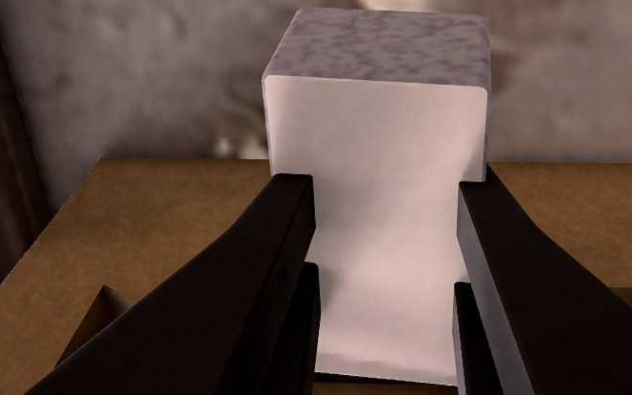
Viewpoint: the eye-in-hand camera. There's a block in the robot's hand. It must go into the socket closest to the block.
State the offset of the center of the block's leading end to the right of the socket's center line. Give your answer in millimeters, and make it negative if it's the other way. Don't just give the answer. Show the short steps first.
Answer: Leading end at (386, 328), socket at (385, 329)
Gap along the axis ≈ 5.5 mm
Pushed straight in, it lands at (387, 352)
Its miss has a component of 1.2 px to the right
Scale that way ≈ 5.44 px/mm
Offset = 1.2 / 5.44 = 0.2 mm
Final answer: +0.2
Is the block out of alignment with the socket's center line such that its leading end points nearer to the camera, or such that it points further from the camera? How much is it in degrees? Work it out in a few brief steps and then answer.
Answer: Leading end at (386, 328)
50 mm back along its center line: (384, 88)
If it were straight, that would be at (382, 72)
The difference has a component of 14.6 px nearer to the camera
At about 2.93 px/mm, that's 14.6 / 2.93 = 5.0 mm
Its rear end leans asin(5.0 / 50) = 6° that way, so its leading end points further from the camera
Final answer: further, 6°
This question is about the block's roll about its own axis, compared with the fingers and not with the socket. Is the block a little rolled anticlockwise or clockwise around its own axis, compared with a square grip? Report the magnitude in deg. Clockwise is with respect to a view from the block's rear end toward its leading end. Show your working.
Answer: Across its leading end, its midline runs from (303, 321) to (471, 336)
Square in the fingers, that would run from (302, 328) to (471, 328)
So it's rolled about 6° clockwise
Final answer: clockwise, 6°
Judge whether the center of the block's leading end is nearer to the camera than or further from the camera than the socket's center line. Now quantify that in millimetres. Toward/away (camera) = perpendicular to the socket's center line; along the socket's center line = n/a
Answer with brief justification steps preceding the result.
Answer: Leading end at (386, 328), socket at (385, 329)
Gap along the axis ≈ 5.5 mm
Pushed straight in, it lands at (387, 352)
Its miss has a component of 23.0 px nearer to the camera
Scale that way ≈ 4.29 px/mm
Offset = 23.0 / 4.29 = 5.4 mm
Final answer: nearer, 5.4 mm
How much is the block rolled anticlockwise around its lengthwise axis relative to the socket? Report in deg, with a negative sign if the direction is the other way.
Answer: -4
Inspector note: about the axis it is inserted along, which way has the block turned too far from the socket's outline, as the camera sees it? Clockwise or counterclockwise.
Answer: clockwise
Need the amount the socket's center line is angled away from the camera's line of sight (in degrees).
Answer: 45°
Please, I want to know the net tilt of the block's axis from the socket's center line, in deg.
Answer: 6°
